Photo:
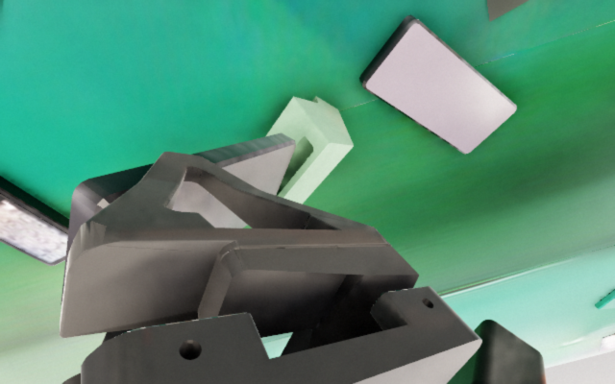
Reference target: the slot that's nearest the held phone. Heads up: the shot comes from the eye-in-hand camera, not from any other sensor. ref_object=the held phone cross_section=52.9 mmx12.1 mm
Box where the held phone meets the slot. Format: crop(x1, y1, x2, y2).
crop(110, 20, 380, 290)
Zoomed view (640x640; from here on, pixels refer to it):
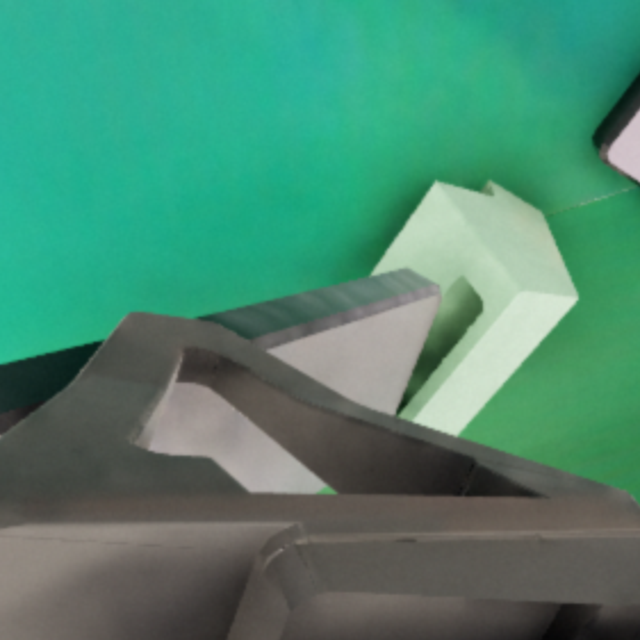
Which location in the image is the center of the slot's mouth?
[418, 359]
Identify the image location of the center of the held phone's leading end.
[395, 364]
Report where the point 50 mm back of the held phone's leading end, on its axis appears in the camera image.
[280, 416]
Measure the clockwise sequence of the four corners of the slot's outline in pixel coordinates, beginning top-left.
[461, 272], [487, 306], [379, 438], [358, 405]
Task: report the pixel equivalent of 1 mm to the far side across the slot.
2.7
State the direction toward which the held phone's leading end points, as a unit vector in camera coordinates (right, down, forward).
[0.40, -0.26, 0.88]
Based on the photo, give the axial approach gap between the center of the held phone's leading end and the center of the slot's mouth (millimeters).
13 mm
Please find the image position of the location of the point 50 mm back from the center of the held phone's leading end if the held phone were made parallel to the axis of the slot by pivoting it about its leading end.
[233, 363]
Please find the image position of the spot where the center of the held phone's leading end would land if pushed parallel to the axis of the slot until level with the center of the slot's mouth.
[427, 364]
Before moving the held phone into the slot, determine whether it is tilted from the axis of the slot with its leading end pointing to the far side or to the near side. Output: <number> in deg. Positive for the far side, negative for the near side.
14
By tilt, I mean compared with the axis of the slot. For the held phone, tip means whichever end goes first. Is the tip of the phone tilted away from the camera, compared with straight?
Yes
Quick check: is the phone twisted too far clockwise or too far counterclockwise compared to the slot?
counterclockwise
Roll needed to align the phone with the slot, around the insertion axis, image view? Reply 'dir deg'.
cw 16
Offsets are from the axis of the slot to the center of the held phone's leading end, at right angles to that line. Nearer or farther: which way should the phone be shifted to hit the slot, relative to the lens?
Farther
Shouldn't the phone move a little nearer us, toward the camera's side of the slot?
No
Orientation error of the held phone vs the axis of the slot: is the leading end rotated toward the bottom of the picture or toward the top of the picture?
Up
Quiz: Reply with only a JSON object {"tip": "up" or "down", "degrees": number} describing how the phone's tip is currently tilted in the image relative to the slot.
{"tip": "up", "degrees": 13}
